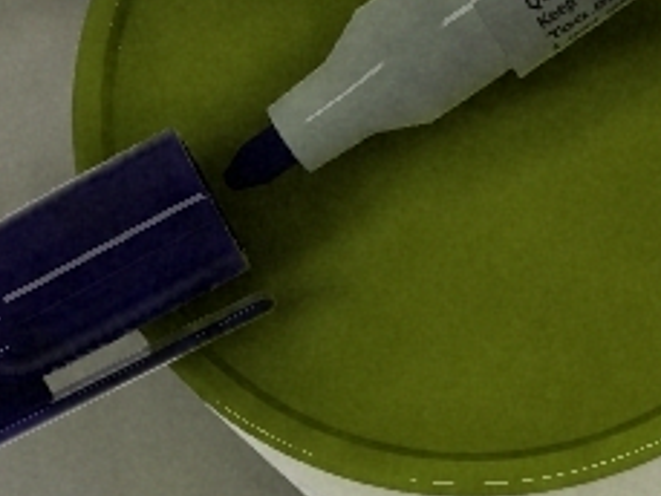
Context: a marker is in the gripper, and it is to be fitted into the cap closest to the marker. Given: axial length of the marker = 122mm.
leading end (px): (225, 185)

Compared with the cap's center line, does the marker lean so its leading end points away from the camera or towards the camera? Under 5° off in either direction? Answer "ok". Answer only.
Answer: away

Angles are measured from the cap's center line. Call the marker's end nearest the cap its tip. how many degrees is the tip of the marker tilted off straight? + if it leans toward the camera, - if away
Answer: -8°
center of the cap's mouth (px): (212, 196)

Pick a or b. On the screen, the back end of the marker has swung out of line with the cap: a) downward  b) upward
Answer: b

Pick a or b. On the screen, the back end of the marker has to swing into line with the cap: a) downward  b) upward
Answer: a
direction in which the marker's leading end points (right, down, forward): [-0.82, 0.54, 0.19]
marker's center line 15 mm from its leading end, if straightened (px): (364, 110)

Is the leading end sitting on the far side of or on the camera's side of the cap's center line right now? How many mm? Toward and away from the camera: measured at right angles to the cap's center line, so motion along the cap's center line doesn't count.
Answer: Unclear from this view: probably between 11.0 mm to the camera's side and 19.0 mm to the far side. I'd look again from closer, or from another side.
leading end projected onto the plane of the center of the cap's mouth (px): (210, 193)
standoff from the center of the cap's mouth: 1.7 mm
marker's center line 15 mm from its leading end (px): (354, 94)
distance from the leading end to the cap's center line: 1.6 mm
